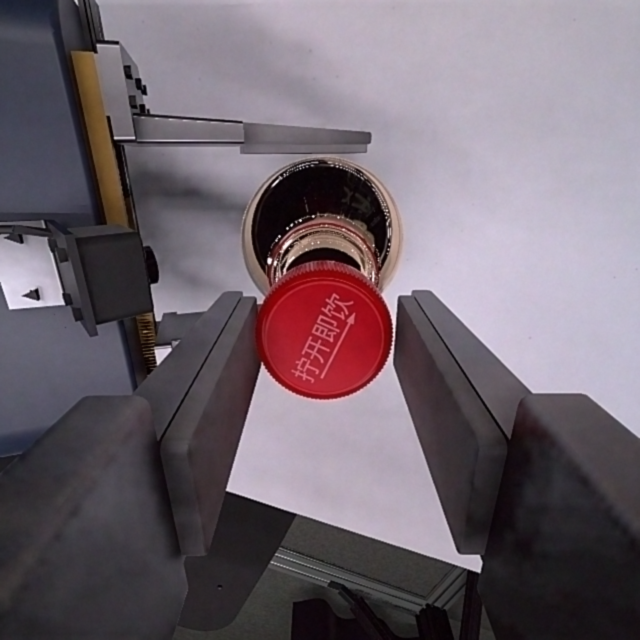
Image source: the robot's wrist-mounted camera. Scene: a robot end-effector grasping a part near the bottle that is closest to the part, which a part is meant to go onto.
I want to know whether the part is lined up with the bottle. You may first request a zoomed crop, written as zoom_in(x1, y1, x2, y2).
zoom_in(180, 160, 440, 420)
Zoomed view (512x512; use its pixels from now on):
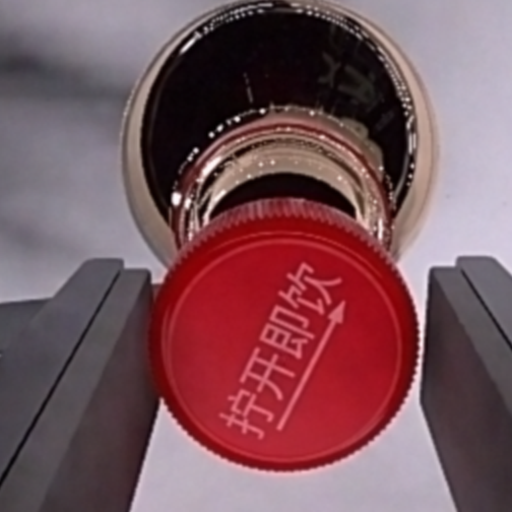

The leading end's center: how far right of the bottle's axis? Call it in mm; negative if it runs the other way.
0
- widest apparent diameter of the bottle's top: 201 px
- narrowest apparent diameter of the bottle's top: 189 px
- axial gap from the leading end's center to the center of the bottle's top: 6 mm
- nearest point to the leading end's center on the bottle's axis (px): [284, 273]

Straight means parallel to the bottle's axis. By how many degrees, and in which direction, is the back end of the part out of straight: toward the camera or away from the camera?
6°, toward the camera

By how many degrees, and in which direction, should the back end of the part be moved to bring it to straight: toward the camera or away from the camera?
6°, away from the camera
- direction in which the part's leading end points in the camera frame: [0.00, -0.28, 0.96]
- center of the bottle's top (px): [284, 259]
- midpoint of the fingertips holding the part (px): [289, 336]
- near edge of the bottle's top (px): [280, 157]
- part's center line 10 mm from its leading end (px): [283, 347]

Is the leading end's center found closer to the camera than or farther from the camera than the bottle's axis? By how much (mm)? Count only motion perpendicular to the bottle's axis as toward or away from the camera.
farther, 6 mm

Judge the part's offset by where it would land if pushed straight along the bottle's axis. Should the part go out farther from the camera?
No
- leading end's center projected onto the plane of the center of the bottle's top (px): [282, 303]
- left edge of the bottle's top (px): [183, 262]
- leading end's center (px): [282, 320]
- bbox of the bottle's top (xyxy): [184, 159, 385, 350]
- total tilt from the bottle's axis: 6°
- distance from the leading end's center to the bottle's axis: 6 mm
